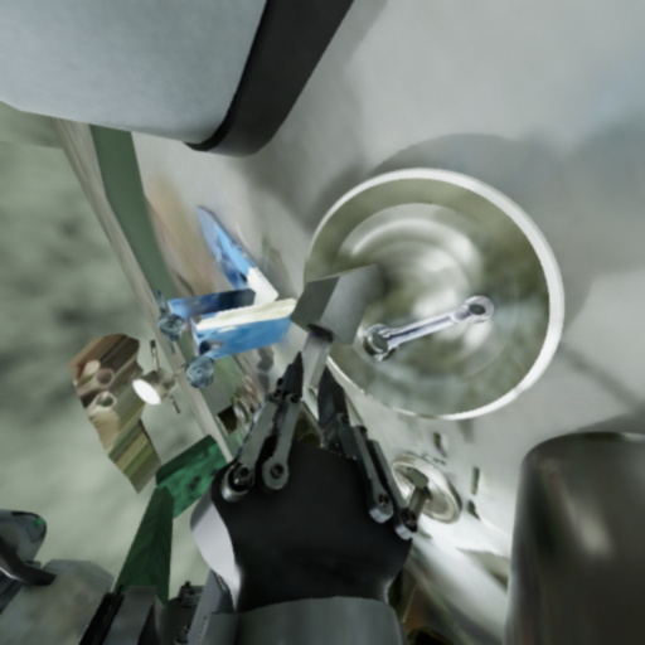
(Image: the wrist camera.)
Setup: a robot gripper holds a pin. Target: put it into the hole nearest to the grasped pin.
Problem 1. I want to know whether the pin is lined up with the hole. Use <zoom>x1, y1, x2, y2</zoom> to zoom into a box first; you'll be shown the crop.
<zoom>250, 270, 380, 400</zoom>
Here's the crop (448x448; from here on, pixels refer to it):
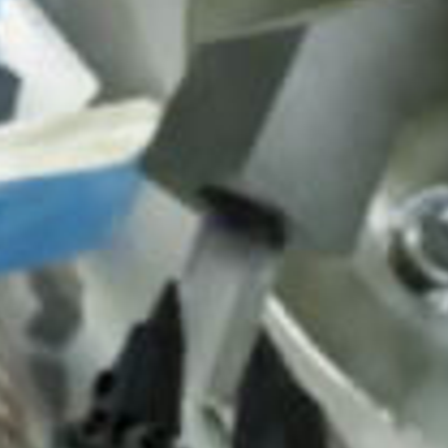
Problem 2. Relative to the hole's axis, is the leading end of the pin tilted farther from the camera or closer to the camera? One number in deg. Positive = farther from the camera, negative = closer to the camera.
3
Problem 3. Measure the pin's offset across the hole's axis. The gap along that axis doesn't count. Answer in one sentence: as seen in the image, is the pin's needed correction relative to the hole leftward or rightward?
Its needed correction is leftward.
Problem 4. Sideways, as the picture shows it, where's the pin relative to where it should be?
Too far right
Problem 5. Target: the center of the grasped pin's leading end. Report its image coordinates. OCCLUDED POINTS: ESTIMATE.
[246, 224]
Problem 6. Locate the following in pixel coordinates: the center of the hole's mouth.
[240, 210]
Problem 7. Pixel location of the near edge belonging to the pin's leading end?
[253, 210]
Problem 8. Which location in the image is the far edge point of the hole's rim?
[235, 221]
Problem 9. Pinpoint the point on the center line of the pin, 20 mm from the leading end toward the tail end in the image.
[221, 292]
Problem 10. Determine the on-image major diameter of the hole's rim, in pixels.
97
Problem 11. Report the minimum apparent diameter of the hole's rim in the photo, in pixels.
27
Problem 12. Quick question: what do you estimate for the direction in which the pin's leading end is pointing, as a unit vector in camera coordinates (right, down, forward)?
[0.33, -0.87, 0.36]
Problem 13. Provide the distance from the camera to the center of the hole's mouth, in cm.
19.5 cm
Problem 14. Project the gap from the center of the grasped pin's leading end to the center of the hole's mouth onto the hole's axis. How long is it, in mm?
2.9 mm
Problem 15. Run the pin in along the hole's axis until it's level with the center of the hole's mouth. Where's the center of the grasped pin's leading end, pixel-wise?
[251, 214]
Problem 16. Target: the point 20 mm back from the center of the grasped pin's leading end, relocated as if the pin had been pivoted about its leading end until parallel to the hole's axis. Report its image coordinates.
[216, 291]
